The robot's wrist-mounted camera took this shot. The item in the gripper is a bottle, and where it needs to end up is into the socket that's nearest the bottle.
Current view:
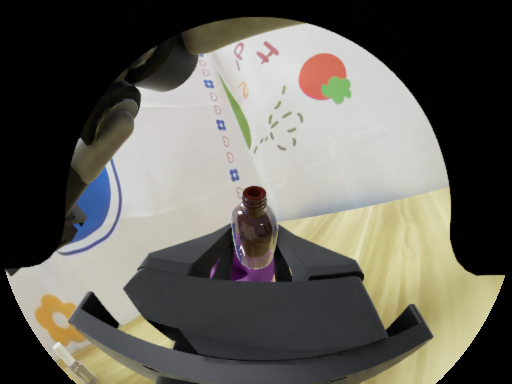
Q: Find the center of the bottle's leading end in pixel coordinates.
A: (254, 250)

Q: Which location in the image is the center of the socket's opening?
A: (231, 261)

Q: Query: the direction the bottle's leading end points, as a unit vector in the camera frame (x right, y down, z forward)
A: [-0.01, 0.79, 0.61]

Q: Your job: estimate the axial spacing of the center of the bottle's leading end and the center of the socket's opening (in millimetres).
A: 13.5

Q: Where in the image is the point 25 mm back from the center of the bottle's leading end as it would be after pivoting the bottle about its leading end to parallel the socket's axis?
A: (254, 224)

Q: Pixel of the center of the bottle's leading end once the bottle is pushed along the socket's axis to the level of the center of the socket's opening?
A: (253, 262)

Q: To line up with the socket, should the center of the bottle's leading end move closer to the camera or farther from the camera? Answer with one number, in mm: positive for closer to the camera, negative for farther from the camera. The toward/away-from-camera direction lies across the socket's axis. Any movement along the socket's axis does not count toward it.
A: -2.1

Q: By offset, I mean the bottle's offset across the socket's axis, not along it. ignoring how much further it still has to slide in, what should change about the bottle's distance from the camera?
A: make it farther

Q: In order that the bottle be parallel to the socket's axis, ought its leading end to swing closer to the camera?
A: Yes

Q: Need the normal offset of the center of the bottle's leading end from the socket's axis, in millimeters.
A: 17.4
